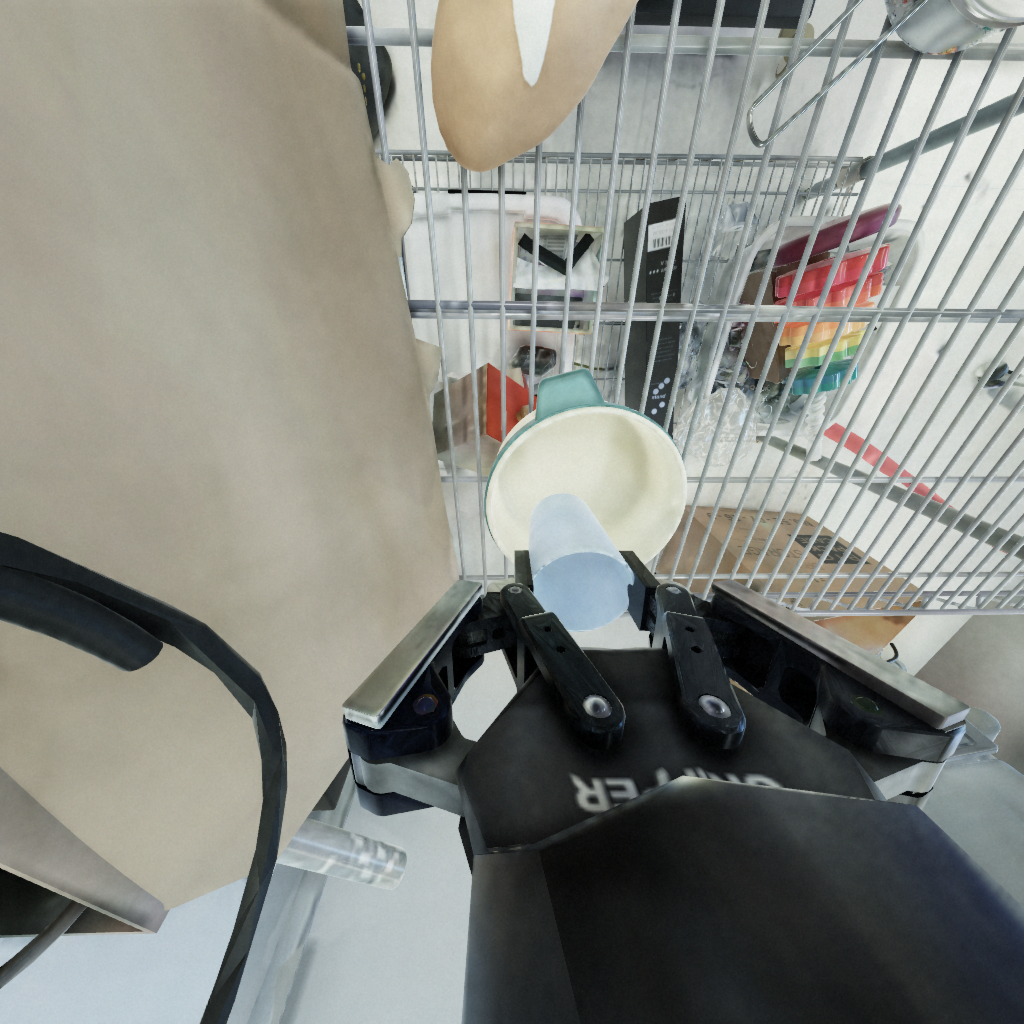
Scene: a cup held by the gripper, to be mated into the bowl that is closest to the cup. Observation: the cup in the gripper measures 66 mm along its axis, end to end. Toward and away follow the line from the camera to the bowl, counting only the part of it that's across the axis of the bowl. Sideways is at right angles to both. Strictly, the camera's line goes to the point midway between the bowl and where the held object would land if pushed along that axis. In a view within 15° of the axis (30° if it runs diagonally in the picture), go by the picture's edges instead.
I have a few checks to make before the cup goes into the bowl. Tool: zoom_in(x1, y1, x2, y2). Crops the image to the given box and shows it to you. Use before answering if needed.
zoom_in(330, 340, 770, 780)
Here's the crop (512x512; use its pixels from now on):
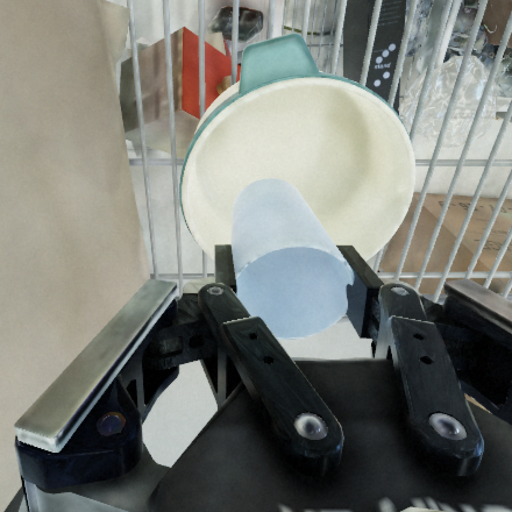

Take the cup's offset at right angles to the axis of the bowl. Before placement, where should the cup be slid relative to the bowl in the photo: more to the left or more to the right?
It should be slid more to the right.

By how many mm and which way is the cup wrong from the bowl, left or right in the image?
17 mm left

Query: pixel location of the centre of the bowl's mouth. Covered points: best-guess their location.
(298, 198)

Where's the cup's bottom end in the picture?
(267, 209)

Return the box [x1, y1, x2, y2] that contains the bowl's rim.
[186, 85, 410, 282]

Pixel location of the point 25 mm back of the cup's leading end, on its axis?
(275, 235)

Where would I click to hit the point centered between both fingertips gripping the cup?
(280, 262)

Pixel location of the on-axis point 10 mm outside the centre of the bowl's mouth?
(302, 208)

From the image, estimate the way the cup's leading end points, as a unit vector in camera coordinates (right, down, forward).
[-0.01, -0.49, 0.87]

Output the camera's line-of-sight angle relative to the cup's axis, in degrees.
32

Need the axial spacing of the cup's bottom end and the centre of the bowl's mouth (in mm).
2

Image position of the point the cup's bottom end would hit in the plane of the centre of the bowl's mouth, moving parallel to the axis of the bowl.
(267, 207)

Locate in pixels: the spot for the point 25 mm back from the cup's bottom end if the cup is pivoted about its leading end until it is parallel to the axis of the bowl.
(275, 235)

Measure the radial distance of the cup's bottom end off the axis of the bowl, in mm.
17
